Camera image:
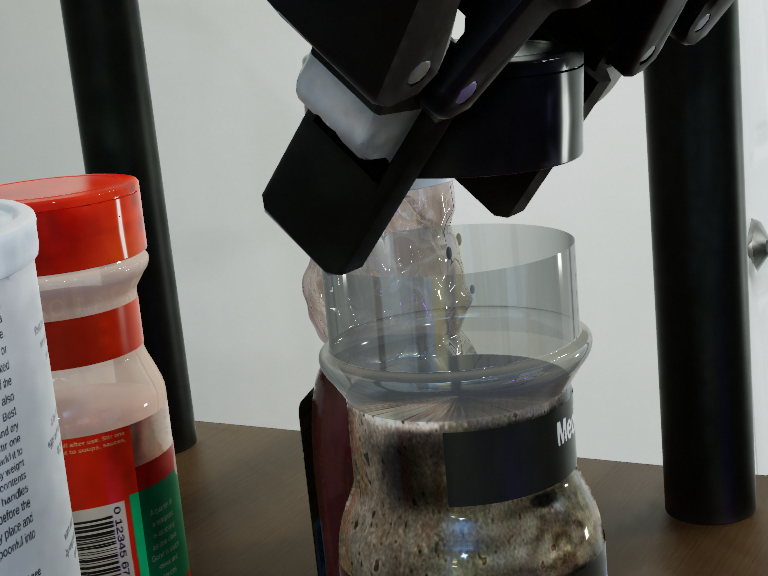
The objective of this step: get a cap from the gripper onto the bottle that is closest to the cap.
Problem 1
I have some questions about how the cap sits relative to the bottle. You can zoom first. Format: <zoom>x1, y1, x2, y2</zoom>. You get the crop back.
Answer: <zoom>210, 0, 670, 460</zoom>
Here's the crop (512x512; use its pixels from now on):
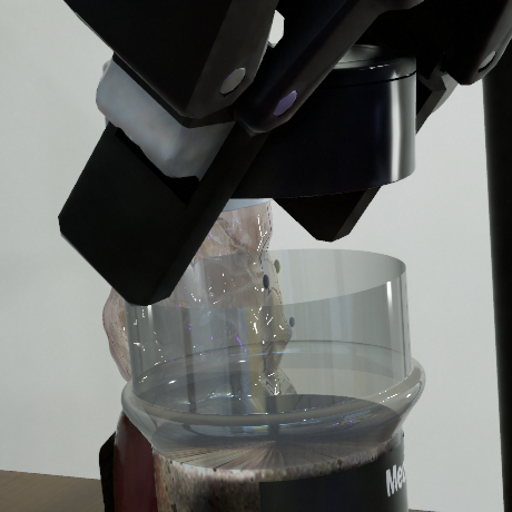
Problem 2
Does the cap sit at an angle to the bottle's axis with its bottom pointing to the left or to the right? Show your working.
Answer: Bottom at [260, 170]
10 mm back along its center line: [259, 111]
If it were straight, that would be at [255, 111]
The difference has a component of 3.6 px to the right
At about 5.97 px/mm, that's 3.6 / 5.97 = 0.6 mm
Its tail end leans asin(0.6 / 10) = 3° that way, so its bottom points to the left
Answer: left
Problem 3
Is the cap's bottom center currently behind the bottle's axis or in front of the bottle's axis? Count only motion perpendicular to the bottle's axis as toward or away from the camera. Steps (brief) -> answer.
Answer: Bottom at [260, 170], bottle at [271, 374]
Gap along the axis ≈ 34.3 mm
Pushed straight on, it lands at [276, 366]
Its miss has a component of 7.8 px away from the viewer
Scale that way ≈ 1.47 px/mm
Offset = 7.8 / 1.47 = 5.3 mm
Answer: behind
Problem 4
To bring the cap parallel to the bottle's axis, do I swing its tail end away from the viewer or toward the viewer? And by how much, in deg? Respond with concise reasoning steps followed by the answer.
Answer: Bottom at [260, 170]
10 mm back along its center line: [259, 111]
If it were straight, that would be at [255, 111]
The difference has a component of 0.2 px toward the viewer
At about 0.54 px/mm, that's 0.2 / 0.54 = 0.4 mm
Its tail end leans asin(0.4 / 10) = 2° that way, so its bottom points away from the viewer
Answer: 2° away
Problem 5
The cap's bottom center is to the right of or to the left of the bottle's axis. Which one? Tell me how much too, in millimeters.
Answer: 0.9 mm right
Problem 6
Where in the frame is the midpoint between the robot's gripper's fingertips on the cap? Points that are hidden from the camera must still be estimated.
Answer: [200, 246]
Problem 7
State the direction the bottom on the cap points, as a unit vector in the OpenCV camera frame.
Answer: [0.03, 0.97, 0.26]
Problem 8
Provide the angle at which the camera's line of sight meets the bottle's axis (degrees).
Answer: 75
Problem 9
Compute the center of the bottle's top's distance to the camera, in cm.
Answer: 26.5 cm
